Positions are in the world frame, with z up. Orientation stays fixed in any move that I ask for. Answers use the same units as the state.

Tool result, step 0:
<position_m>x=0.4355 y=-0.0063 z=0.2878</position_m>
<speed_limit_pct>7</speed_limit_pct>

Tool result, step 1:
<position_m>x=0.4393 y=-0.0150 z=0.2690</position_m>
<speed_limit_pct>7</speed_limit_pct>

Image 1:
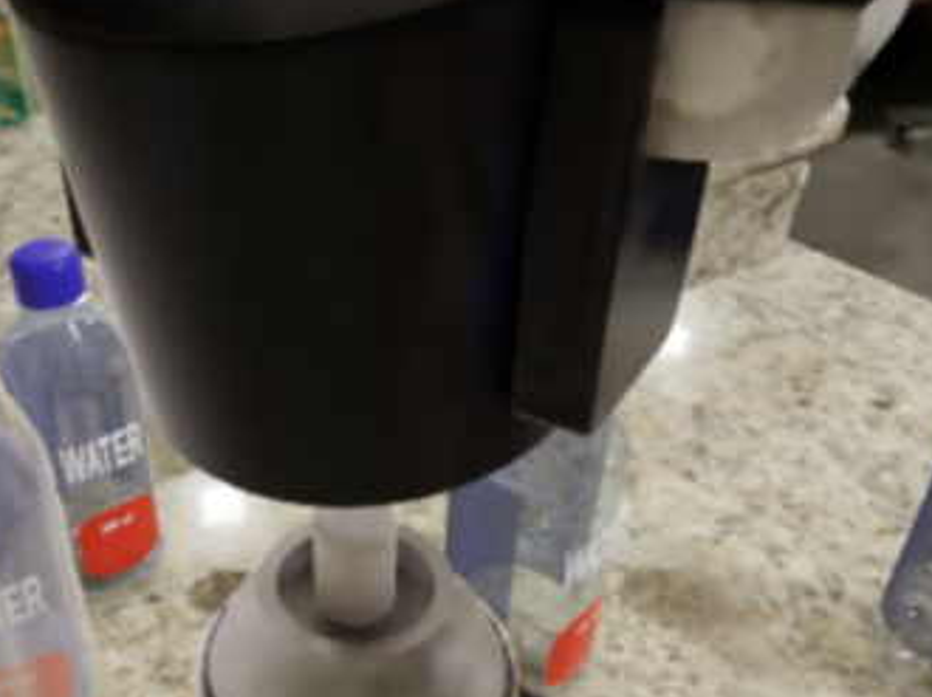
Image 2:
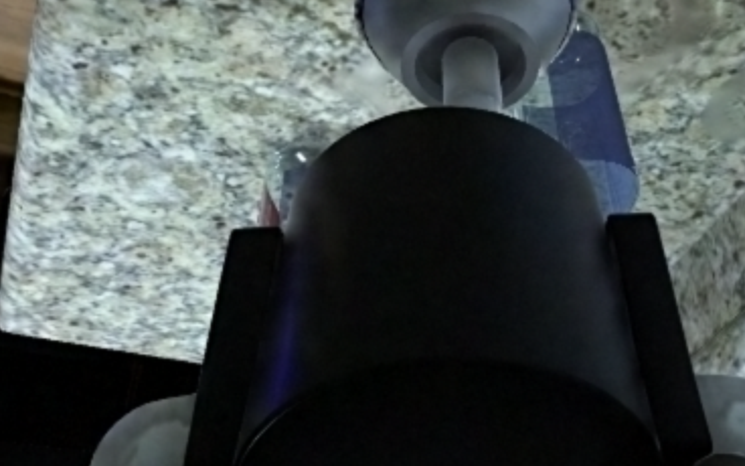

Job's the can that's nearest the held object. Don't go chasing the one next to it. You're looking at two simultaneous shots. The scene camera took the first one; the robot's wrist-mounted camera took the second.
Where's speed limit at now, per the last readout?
7%
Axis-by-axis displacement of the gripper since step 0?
x=0.0038 y=-0.0087 z=-0.0188
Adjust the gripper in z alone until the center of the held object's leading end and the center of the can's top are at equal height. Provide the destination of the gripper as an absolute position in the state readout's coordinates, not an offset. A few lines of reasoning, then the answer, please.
Now at x=0.4393 y=-0.0150 z=0.2690
Move by x=0.0000 y=0.0000 z=-0.0362
x: 0.4393 + 0.0000 = 0.4393
y: -0.0150 + 0.0000 = -0.0150
z: 0.2690 - 0.0362 = 0.2328
So: x=0.4393 y=-0.0150 z=0.2328
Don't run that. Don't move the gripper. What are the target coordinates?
x=0.4393 y=-0.0150 z=0.2690
